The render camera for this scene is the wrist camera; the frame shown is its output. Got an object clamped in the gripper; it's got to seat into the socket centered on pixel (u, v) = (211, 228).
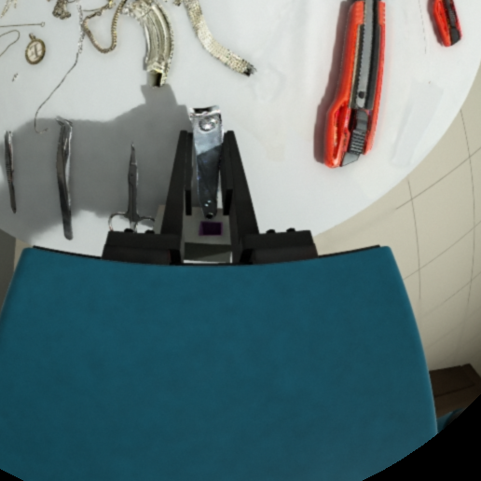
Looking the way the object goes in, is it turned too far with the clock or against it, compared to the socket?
Against it

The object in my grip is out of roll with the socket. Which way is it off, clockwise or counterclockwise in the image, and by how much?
Counterclockwise, by 6°.

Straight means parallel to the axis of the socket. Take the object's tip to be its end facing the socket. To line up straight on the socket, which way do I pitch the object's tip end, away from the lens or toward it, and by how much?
Away from the lens, 7°

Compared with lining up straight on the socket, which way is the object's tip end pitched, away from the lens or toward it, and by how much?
Toward the lens, 7°

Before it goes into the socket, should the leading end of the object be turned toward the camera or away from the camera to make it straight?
away

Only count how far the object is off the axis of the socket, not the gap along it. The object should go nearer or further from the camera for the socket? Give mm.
Nearer, 9.6 mm.
